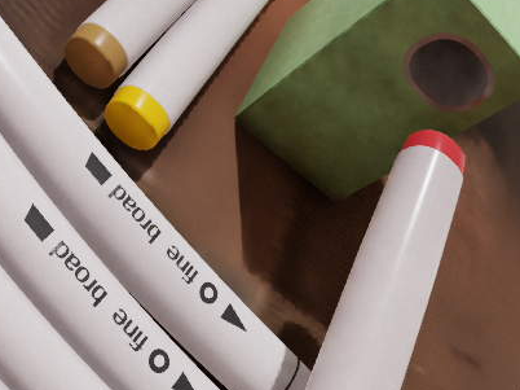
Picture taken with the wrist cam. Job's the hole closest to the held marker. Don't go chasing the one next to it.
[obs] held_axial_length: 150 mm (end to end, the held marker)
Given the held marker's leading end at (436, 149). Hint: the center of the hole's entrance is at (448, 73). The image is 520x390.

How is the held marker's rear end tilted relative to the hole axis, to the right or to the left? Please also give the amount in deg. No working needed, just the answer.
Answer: Left, 7°
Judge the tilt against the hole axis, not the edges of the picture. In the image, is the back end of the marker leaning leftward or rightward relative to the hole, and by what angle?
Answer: Leftward, 7°
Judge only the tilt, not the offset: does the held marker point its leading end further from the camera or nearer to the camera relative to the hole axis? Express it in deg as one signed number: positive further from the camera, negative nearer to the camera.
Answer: -10
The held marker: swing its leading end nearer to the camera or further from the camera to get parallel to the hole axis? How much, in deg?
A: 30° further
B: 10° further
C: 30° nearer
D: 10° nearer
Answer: B
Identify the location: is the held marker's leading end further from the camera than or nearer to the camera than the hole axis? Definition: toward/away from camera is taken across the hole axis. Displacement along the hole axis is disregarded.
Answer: Further
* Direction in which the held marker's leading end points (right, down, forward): [0.29, -0.77, 0.57]
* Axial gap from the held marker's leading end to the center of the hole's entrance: 18 mm
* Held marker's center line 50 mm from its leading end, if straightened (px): (403, 346)
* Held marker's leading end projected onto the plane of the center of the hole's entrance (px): (444, 99)
